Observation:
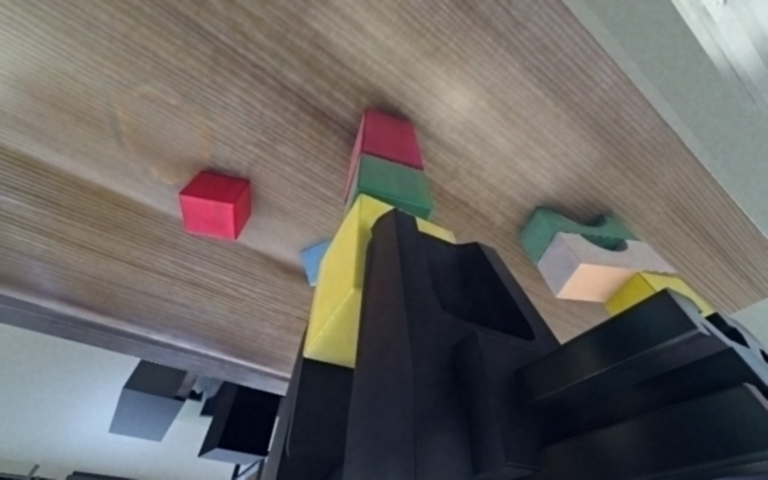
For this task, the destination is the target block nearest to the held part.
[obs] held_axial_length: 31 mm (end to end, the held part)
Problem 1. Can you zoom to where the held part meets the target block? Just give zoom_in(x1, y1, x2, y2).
zoom_in(250, 30, 530, 310)
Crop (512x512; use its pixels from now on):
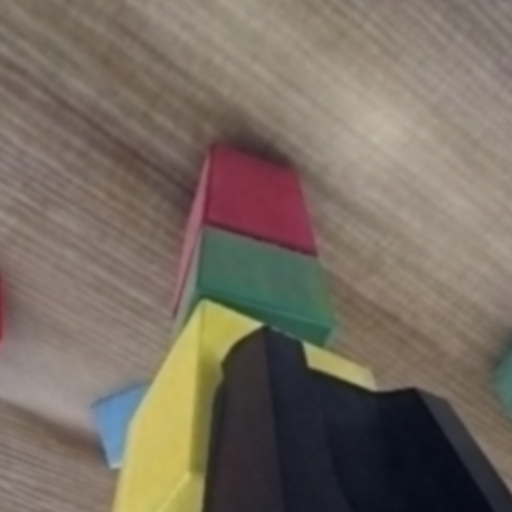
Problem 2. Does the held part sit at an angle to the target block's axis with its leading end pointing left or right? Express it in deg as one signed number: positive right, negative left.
0
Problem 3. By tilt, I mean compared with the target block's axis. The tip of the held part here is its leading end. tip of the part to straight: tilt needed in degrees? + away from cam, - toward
+4°
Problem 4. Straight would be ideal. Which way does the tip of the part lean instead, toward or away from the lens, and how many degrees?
Toward the lens, 4°
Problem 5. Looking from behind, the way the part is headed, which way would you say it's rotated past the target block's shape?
Clockwise.
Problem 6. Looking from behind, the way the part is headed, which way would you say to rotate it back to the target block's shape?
Counterclockwise.
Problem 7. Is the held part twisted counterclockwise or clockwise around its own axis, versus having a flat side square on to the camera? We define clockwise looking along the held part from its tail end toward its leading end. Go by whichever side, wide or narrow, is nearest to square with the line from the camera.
clockwise
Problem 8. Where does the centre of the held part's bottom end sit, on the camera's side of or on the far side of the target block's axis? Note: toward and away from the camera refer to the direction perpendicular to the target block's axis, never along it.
camera's side
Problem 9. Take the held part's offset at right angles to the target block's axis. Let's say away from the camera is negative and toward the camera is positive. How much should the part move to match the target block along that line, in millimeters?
-11.6 mm
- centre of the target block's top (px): (246, 365)
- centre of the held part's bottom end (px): (245, 397)
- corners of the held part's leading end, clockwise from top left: (202, 295), (372, 369), (277, 473), (128, 423)
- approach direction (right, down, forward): [-0.01, -0.63, 0.78]
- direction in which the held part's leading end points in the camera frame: [-0.01, -0.68, 0.73]
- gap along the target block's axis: 23.9 mm
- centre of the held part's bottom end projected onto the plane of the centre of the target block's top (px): (243, 317)
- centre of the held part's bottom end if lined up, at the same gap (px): (248, 448)
